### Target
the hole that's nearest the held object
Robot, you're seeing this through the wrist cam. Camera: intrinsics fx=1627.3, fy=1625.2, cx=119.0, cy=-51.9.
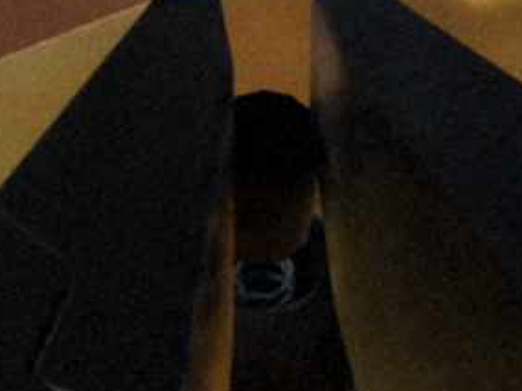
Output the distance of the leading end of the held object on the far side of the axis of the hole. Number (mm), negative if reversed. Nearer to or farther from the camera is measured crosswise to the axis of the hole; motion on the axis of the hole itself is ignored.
-0.4
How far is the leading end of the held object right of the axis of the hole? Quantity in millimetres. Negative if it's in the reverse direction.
-0.2
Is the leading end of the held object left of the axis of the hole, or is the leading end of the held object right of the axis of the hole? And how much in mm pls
Left, 0.2 mm
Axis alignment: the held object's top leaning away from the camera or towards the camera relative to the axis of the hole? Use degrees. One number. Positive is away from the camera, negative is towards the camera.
-11
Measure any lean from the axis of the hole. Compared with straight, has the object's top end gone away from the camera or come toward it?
Toward
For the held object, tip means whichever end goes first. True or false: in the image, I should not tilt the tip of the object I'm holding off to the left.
True
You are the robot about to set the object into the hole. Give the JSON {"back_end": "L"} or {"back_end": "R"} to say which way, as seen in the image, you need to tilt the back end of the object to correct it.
{"back_end": "L"}
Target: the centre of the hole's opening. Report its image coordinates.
(263, 259)
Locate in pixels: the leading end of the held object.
(258, 220)
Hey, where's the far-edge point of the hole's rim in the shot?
(260, 212)
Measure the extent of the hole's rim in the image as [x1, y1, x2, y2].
[204, 212, 322, 309]
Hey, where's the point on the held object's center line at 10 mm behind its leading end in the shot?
(265, 153)
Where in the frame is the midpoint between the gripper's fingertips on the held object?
(254, 61)
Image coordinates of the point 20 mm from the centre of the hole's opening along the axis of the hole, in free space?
(252, 80)
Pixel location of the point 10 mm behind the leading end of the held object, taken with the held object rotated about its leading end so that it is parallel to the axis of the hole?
(252, 131)
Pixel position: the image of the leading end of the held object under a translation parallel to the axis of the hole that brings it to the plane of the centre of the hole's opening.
(261, 263)
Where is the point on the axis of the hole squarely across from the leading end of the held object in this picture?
(260, 216)
